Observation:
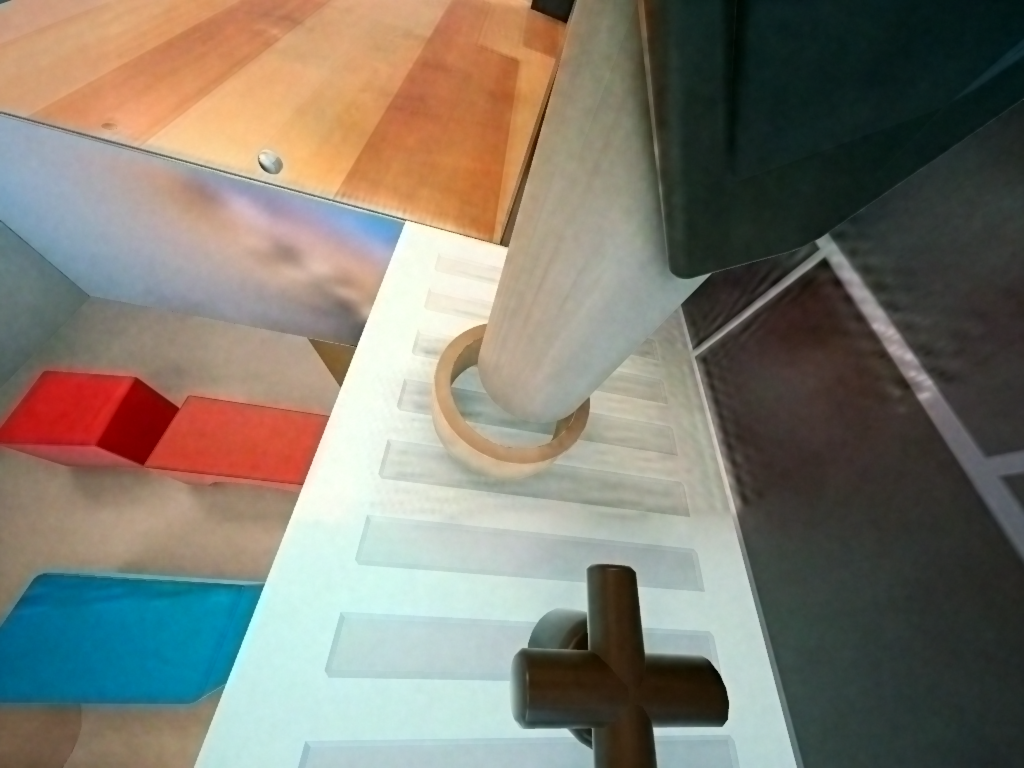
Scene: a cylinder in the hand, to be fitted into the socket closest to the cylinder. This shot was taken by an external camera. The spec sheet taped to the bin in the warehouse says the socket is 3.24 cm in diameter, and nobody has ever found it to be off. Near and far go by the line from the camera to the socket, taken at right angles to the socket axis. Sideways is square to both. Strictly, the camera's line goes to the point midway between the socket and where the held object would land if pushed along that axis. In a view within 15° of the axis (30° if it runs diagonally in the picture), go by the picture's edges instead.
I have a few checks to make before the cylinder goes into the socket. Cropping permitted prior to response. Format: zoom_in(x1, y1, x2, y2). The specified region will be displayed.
zoom_in(320, 120, 790, 590)
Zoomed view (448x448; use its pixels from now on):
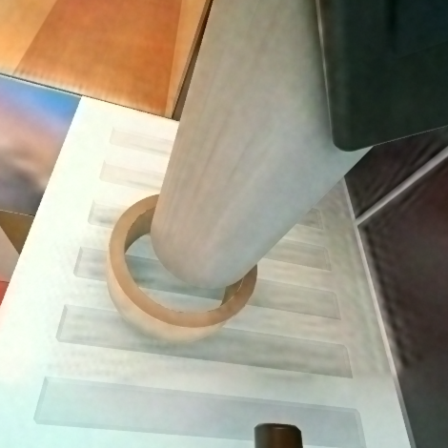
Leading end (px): (203,238)
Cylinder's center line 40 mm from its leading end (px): (277,111)
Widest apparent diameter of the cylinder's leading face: 109 px
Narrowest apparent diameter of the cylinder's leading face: 88 px
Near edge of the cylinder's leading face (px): (180,280)
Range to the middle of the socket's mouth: 8.3 cm
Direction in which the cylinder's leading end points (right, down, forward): [-0.24, 0.47, 0.85]
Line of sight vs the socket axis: 33.0°
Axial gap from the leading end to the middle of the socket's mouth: 2 mm
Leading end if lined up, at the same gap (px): (189,249)
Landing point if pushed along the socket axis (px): (201,242)

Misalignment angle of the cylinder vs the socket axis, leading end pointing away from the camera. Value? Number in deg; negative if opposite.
+0.9

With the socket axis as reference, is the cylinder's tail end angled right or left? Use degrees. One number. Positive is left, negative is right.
+0.4

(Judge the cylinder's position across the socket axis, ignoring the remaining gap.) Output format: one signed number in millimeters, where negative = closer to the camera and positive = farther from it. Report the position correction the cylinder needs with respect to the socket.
-5
